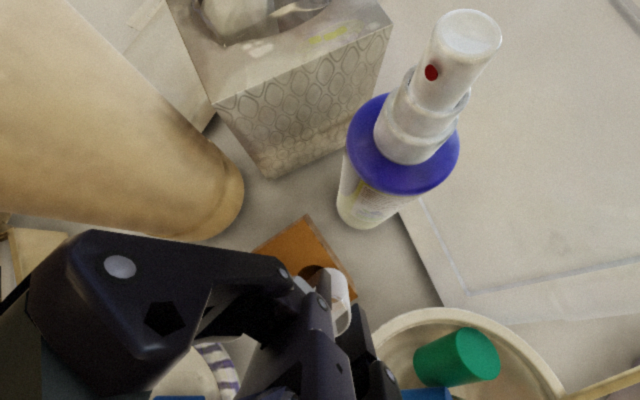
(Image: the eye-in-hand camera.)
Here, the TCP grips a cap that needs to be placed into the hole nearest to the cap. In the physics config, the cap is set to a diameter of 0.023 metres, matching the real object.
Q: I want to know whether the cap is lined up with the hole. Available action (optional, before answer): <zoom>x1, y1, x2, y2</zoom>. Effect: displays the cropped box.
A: <zoom>280, 210, 410, 340</zoom>
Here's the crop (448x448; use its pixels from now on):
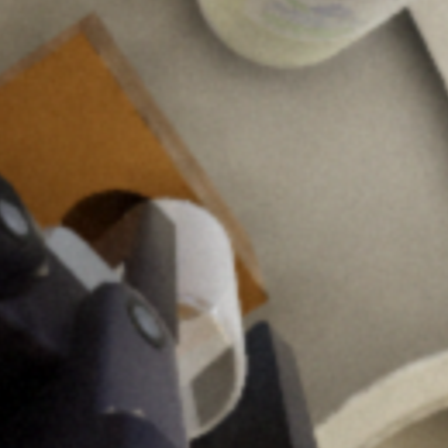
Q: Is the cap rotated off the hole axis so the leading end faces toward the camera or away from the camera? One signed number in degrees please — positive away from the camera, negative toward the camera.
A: 1
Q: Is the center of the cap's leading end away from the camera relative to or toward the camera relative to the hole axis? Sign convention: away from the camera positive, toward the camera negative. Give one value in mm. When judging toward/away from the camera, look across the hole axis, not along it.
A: -0.1
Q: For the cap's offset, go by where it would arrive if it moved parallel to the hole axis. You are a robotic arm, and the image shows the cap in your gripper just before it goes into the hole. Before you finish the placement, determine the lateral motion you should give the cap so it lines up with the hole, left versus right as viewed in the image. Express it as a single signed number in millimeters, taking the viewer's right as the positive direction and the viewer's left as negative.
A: -9.4 mm
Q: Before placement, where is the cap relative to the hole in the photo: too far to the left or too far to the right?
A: It's too far to the right.
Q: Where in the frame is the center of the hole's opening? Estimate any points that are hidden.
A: [117, 255]
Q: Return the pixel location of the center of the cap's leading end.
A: [168, 260]
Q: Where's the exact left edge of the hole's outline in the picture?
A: [50, 254]
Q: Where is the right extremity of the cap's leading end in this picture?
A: [232, 262]
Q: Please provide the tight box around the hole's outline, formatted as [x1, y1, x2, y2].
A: [50, 190, 184, 320]
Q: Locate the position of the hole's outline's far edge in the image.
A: [117, 320]
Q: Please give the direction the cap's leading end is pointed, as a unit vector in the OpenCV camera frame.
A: [0.04, -0.05, 1.00]
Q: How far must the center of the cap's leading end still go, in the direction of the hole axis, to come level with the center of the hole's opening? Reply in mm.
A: 2.2 mm
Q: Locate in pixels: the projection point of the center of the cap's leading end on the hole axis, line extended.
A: [117, 260]
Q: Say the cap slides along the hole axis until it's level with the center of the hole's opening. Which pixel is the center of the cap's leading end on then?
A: [168, 255]
